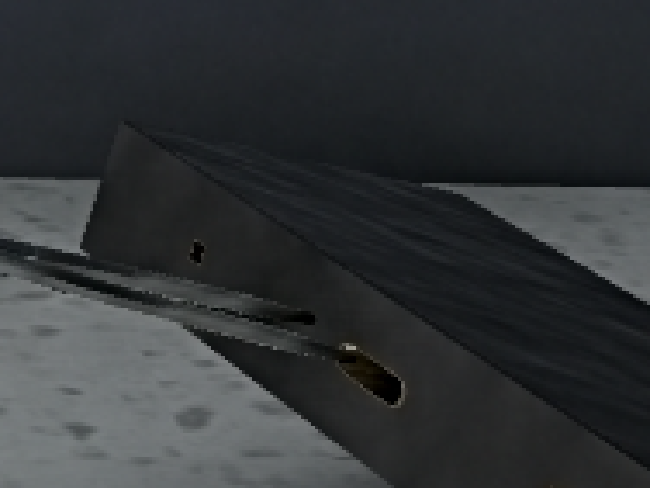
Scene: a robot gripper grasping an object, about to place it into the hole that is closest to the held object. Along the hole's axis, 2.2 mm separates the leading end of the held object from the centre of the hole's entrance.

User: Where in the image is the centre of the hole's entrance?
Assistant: [369, 374]
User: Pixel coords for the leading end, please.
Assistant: [332, 338]
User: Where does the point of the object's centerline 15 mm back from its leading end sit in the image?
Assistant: [154, 294]
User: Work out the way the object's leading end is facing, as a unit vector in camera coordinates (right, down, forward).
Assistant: [0.80, 0.27, 0.54]
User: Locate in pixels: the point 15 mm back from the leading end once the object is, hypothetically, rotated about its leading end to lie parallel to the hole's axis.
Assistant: [148, 304]
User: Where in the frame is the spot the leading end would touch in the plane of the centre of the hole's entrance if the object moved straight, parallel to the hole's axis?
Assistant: [358, 343]
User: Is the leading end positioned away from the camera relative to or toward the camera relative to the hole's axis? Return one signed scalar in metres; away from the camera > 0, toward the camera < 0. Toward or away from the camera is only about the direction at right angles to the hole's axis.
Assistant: 0.0020
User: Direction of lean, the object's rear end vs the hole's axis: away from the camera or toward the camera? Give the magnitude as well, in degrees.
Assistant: toward, 2°
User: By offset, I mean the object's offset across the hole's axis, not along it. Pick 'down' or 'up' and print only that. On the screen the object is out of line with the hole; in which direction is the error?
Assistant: up
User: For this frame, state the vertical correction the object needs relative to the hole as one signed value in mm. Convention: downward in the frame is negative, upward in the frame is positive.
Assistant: -1.9 mm
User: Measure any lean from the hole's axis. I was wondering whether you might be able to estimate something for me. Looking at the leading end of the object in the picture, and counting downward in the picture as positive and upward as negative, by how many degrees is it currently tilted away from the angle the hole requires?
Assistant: +3°
